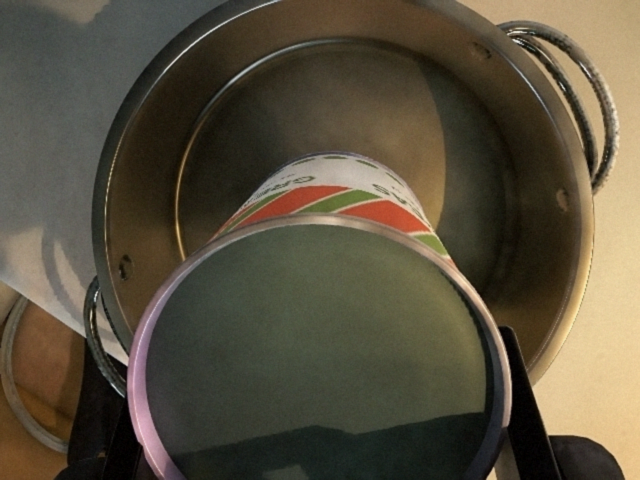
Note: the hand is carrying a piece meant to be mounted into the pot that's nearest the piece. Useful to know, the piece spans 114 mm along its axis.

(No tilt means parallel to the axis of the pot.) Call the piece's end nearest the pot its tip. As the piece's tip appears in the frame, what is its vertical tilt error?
Tip tilted up
